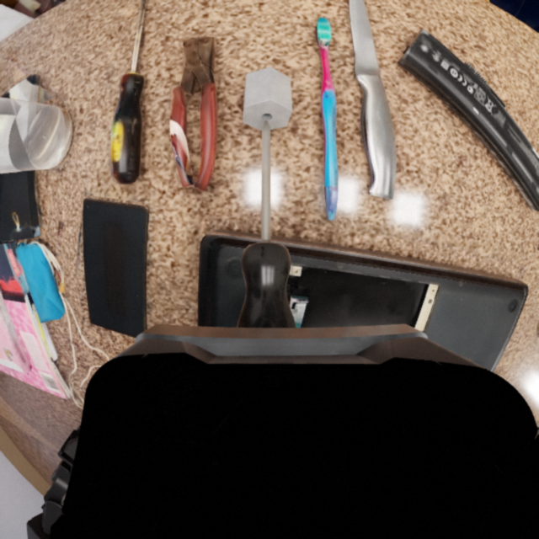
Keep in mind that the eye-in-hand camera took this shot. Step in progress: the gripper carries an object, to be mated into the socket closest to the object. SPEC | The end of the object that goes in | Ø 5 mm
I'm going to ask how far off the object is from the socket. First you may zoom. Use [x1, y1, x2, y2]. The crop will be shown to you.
[210, 90, 310, 190]
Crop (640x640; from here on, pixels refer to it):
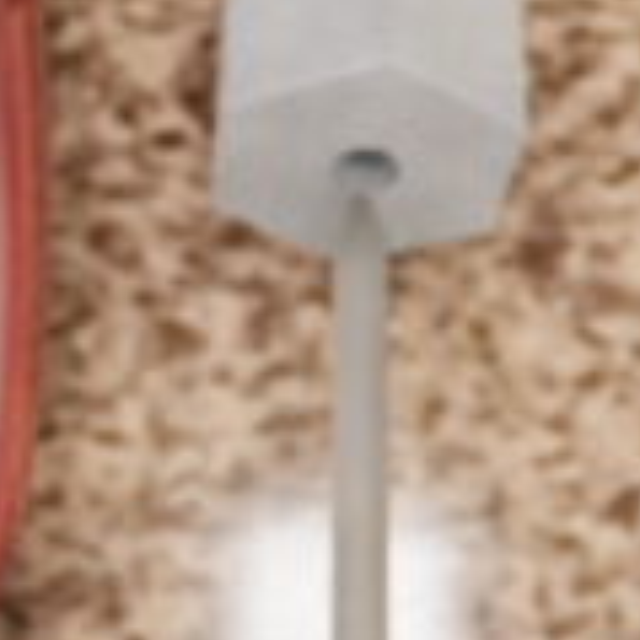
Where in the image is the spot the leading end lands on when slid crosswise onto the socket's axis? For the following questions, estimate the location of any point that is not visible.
(365, 176)
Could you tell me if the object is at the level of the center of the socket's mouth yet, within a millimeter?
Yes
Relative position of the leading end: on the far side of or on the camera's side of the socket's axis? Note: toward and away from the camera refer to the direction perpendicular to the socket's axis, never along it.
Far side
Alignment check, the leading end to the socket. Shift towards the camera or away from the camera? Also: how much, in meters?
0.0034 m towards
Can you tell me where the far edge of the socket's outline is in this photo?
(364, 191)
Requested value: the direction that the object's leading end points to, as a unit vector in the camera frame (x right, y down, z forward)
[-0.01, -1.00, 0.10]
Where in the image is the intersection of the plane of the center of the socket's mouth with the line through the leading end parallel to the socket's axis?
(360, 192)
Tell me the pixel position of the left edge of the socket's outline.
(329, 170)
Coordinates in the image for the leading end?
(360, 197)
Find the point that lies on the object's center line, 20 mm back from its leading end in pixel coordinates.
(360, 368)
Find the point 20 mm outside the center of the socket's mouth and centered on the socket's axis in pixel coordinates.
(365, 338)
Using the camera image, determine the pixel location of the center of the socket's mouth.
(364, 170)
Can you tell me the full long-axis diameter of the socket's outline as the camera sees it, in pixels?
71
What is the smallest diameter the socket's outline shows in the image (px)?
42
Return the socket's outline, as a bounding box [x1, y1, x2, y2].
[329, 149, 400, 191]
